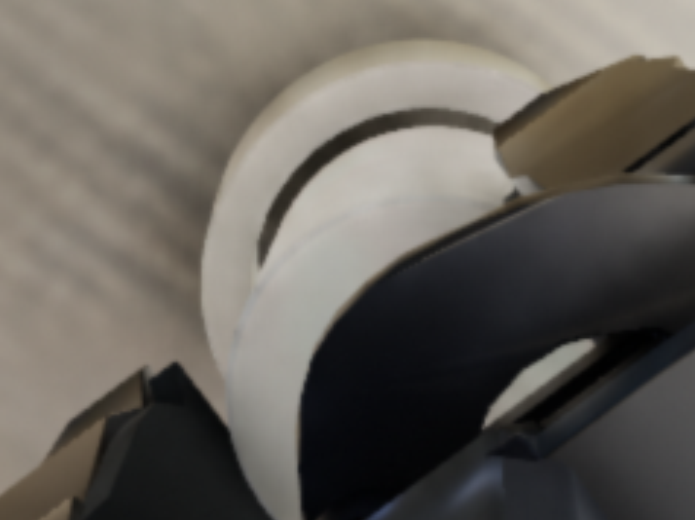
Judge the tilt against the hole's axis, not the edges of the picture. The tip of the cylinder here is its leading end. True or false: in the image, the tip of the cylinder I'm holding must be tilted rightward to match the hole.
False
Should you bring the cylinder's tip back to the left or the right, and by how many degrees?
The left, 4°
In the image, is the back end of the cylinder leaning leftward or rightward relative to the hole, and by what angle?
Leftward, 4°
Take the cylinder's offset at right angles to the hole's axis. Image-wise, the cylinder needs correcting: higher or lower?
Lower
